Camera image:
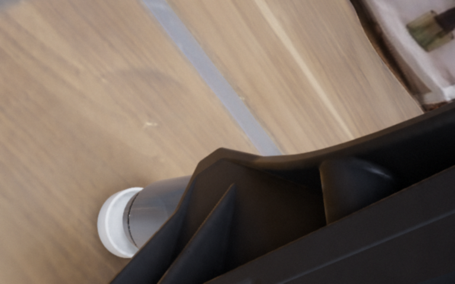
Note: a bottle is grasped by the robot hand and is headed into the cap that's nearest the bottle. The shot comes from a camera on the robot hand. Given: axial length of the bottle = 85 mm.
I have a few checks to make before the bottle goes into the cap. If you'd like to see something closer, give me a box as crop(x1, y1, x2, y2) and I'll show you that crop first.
crop(100, 160, 210, 270)
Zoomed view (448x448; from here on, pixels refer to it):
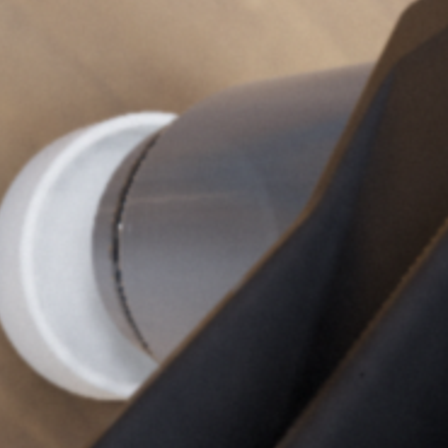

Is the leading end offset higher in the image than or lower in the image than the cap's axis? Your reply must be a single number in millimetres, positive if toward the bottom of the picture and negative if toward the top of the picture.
-0.2

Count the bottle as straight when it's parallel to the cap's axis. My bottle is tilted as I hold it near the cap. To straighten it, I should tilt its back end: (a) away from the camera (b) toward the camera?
a

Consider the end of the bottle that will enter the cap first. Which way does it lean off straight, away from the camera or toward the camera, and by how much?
Away from the camera, 4°

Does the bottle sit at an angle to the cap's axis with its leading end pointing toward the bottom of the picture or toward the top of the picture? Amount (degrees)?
4° up

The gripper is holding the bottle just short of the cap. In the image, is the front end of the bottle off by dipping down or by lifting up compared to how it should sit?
up

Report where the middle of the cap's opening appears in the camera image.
(159, 251)

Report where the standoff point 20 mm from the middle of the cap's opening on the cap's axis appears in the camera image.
(240, 238)

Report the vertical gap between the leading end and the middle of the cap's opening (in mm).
13.2

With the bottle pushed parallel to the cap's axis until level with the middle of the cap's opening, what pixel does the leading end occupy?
(161, 250)
